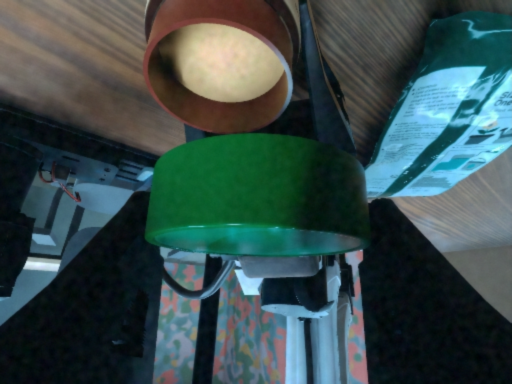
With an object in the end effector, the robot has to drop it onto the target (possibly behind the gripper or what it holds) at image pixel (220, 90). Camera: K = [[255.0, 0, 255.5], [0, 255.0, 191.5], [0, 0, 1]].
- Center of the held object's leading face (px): (258, 186)
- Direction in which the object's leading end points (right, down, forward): [0.02, -0.94, 0.33]
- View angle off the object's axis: 69.6°
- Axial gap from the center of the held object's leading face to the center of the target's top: 43 mm
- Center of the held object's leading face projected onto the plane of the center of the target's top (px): (261, 90)
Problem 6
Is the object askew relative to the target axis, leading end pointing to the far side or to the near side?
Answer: Near side
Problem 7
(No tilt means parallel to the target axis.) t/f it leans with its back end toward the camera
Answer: false
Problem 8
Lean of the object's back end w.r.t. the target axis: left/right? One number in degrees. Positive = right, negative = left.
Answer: 0.7
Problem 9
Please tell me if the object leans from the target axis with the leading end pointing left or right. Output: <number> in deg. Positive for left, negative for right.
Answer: 0.7
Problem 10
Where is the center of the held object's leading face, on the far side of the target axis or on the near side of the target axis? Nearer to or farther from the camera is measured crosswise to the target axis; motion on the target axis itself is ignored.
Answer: Near side
